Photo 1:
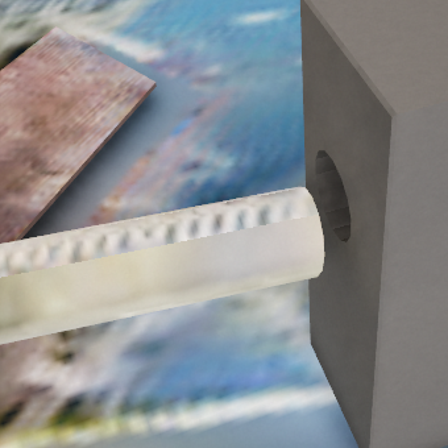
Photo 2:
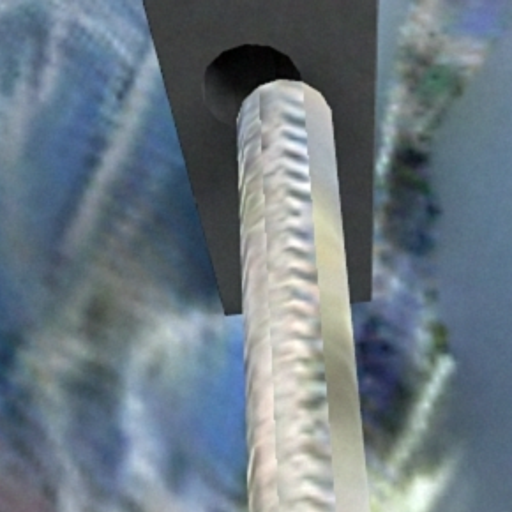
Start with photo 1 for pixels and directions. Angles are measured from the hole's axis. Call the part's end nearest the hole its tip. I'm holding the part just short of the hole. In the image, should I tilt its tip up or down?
Up

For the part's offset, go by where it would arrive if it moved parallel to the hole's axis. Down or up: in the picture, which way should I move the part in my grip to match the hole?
up

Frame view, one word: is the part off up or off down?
down

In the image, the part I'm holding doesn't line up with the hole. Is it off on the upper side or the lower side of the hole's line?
lower

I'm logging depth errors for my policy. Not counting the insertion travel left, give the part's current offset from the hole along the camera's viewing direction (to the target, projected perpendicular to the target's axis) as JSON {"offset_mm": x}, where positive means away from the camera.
{"offset_mm": -2.5}

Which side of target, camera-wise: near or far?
Near.

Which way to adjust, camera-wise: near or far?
Far.

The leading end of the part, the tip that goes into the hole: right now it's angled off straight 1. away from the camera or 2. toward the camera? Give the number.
1
